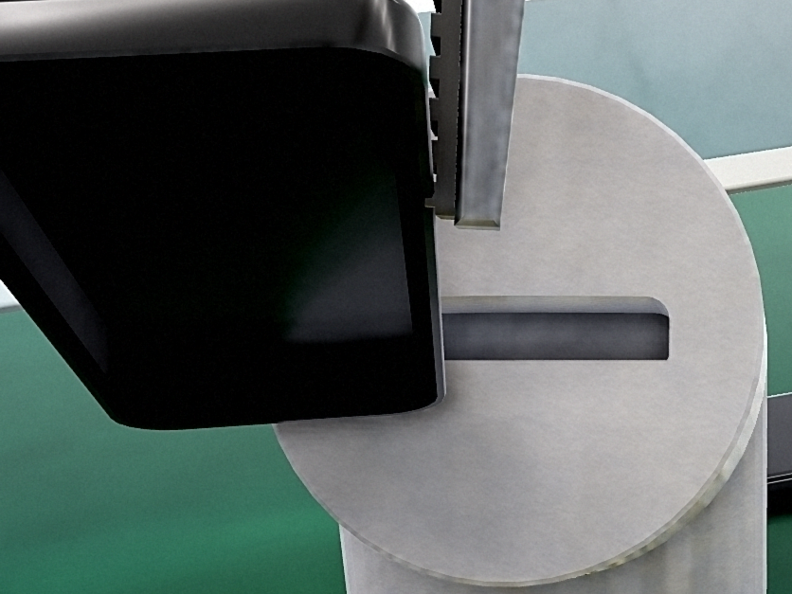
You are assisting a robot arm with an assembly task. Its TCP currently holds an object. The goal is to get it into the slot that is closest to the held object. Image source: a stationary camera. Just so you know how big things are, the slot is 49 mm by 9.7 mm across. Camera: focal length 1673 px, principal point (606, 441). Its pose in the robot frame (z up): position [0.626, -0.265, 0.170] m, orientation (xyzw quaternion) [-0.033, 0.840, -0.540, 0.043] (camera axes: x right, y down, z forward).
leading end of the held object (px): (284, 399)
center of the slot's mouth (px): (504, 327)
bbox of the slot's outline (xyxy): [343, 294, 669, 360]
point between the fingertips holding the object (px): (211, 225)
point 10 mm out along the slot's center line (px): (492, 319)
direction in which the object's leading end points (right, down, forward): [-0.08, 0.25, 0.96]
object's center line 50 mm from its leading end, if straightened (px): (157, 367)
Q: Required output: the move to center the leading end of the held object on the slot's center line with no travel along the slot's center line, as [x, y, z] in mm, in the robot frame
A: [-32.0, -5.1, 9.9]
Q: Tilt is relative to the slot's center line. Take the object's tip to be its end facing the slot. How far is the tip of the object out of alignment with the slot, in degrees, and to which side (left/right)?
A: 11 degrees, left
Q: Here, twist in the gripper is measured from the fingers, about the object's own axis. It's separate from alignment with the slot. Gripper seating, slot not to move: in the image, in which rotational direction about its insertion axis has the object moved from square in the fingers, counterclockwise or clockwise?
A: Counterclockwise
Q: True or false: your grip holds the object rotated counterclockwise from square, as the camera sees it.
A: True
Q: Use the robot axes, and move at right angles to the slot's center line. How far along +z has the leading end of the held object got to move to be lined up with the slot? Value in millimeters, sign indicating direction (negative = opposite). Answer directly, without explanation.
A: 10
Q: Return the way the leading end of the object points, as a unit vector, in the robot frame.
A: [0.18, -0.76, -0.62]
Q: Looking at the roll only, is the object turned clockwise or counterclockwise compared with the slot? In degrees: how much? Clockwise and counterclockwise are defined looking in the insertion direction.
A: counterclockwise, 6 degrees
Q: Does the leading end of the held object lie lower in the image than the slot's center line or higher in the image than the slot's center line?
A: lower
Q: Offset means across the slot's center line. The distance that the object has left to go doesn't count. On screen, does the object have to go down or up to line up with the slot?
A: Up
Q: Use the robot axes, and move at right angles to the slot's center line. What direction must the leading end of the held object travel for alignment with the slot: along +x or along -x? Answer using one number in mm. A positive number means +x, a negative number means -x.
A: -32
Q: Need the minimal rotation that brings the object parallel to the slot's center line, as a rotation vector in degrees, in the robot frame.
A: [-12, 5, -9]
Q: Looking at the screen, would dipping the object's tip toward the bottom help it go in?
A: No
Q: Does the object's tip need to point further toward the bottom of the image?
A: No
